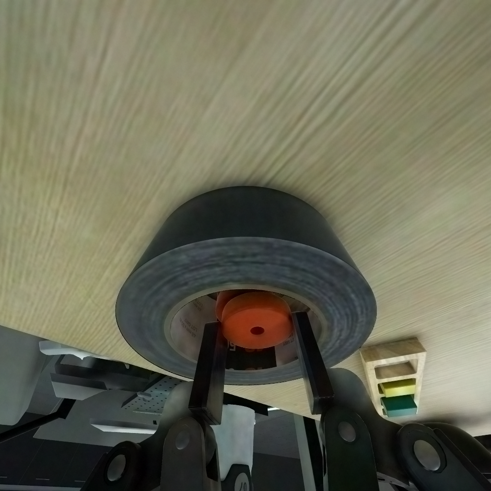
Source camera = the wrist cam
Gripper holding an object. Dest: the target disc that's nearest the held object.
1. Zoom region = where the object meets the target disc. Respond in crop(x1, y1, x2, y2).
crop(180, 200, 350, 370)
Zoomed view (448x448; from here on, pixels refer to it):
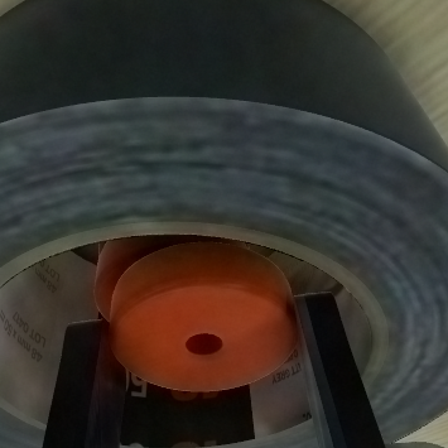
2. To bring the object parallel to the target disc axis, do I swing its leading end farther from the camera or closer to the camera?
closer
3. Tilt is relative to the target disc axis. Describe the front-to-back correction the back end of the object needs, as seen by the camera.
Leaning away from the camera
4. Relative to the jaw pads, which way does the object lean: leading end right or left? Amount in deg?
0°
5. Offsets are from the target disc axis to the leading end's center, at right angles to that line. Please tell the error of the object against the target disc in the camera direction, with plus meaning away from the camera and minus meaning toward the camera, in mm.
-7.9 mm
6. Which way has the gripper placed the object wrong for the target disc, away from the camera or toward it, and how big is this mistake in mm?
Toward the camera, 7.9 mm.
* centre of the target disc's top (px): [175, 302]
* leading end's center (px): [201, 299]
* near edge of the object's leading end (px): [201, 237]
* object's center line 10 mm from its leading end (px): [203, 343]
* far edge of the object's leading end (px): [201, 349]
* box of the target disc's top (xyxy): [93, 249, 257, 346]
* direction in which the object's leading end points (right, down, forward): [-0.01, -0.57, 0.82]
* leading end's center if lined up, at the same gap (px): [175, 321]
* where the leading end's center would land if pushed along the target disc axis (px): [200, 280]
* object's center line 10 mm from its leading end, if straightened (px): [203, 344]
